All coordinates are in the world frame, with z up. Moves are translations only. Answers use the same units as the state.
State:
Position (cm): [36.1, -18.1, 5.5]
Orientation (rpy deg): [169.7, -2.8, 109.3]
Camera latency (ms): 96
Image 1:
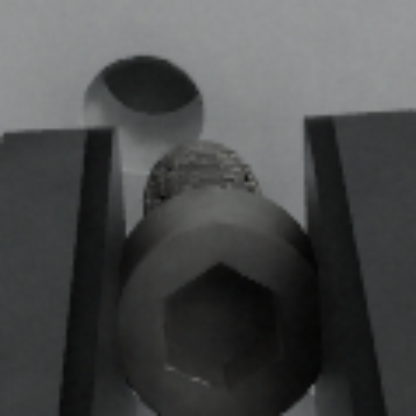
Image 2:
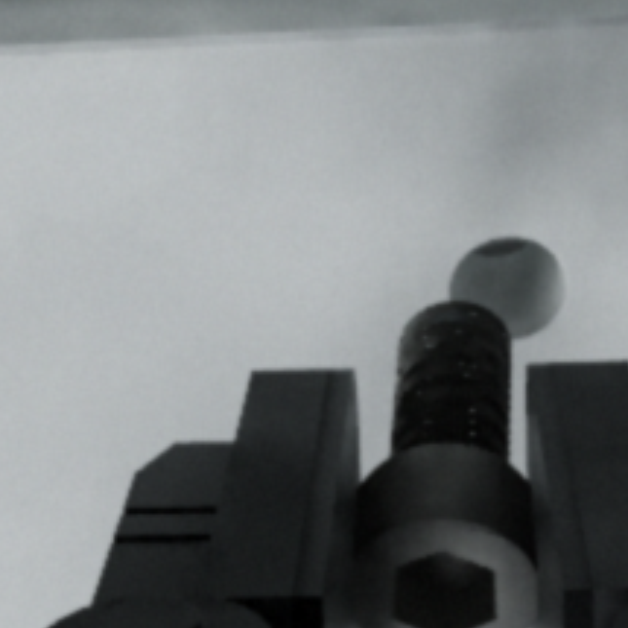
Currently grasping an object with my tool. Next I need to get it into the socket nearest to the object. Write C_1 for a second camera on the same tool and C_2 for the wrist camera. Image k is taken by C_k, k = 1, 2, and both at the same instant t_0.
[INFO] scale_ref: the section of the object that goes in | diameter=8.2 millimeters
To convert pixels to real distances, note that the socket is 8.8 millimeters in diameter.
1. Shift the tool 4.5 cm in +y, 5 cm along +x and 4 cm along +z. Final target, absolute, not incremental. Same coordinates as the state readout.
[41.1, -13.6, 9.5]
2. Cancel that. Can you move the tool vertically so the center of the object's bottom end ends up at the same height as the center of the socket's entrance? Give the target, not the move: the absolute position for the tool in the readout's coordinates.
[36.1, -18.1, 4.3]
